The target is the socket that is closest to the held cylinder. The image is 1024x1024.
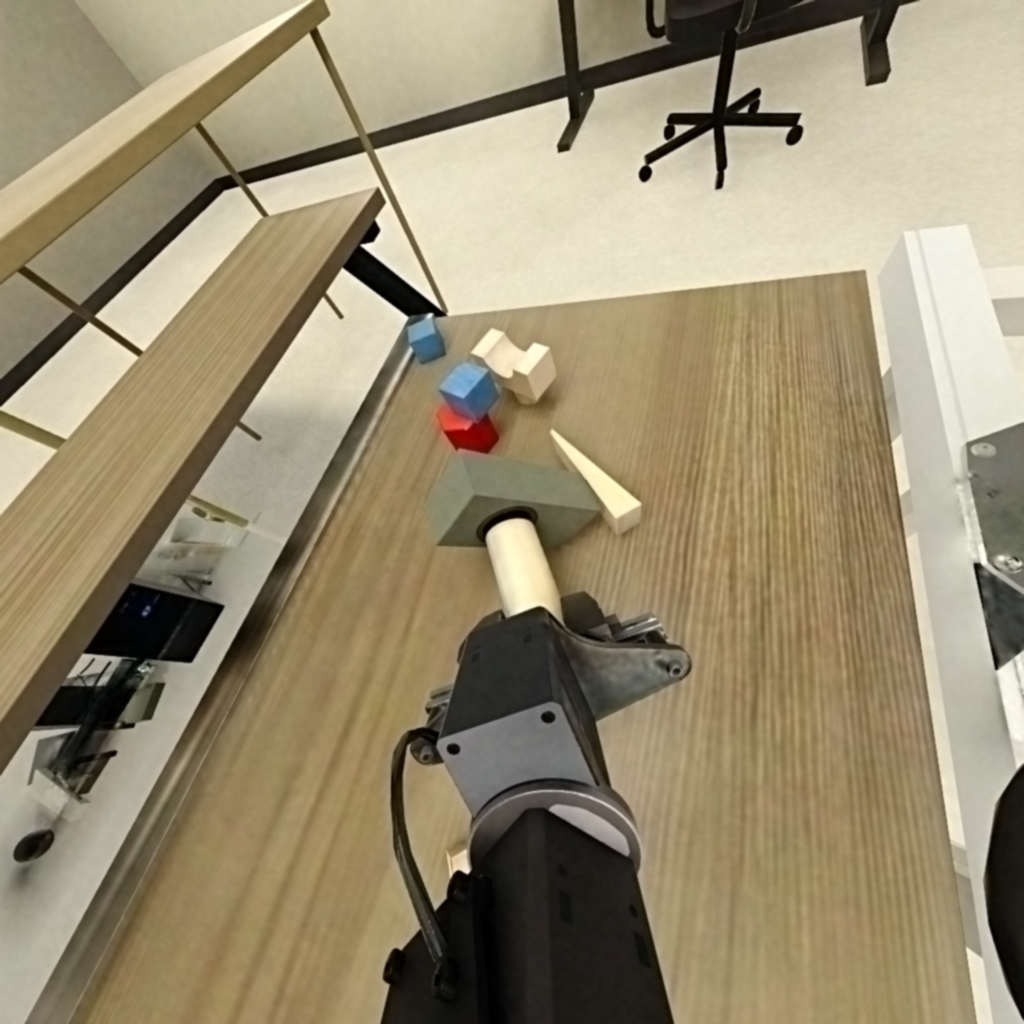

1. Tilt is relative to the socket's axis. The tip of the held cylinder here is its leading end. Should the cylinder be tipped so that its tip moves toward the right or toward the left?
Its tip should move toward the left.
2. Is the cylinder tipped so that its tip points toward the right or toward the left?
Its tip points toward the right.
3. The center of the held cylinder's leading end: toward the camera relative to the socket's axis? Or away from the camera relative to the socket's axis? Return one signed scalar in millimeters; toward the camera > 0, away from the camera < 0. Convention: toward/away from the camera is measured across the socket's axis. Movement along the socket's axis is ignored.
-3.2
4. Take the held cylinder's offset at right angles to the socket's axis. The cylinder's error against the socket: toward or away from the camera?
Away
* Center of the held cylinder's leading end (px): (509, 532)
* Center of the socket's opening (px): (507, 525)
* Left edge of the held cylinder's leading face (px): (485, 540)
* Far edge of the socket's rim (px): (511, 537)
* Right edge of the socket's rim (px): (532, 516)
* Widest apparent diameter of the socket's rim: 52 px
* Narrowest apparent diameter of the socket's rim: 26 px
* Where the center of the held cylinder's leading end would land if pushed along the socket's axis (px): (508, 528)
